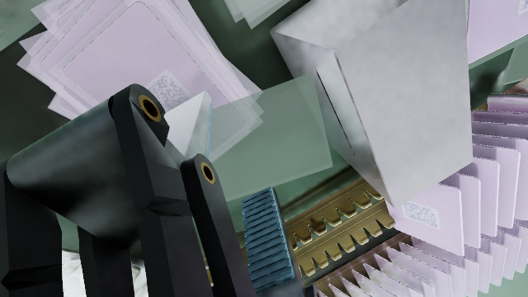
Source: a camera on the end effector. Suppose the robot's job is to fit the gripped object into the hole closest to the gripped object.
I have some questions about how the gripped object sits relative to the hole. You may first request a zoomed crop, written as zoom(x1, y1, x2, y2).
zoom(160, 20, 410, 270)
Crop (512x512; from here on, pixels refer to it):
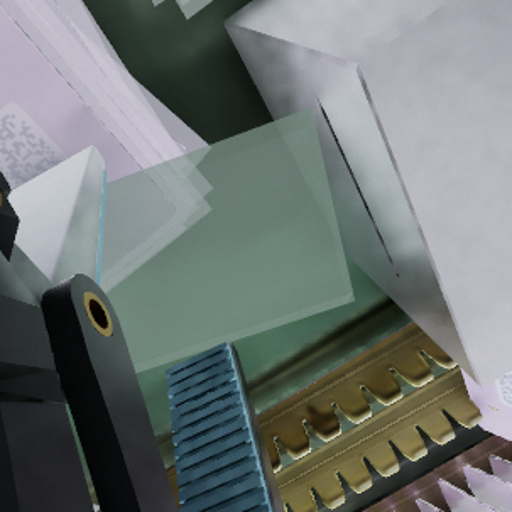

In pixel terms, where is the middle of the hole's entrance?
(363,200)

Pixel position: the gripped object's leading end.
(335,216)

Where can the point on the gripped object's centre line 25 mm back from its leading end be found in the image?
(249,246)

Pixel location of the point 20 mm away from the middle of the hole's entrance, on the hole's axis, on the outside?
(299,243)

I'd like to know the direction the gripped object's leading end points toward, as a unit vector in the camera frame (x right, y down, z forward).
[0.94, -0.33, -0.09]

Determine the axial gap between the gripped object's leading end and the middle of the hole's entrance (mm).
7.3

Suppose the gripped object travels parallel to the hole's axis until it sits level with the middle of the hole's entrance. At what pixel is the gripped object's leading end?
(358,201)

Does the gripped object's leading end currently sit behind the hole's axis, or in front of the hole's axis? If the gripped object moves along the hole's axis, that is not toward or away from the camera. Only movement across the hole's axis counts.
Behind

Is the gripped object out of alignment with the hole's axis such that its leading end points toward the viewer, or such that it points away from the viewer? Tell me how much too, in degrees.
0°

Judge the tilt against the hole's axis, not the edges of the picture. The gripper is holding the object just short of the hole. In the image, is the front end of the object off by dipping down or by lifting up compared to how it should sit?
down
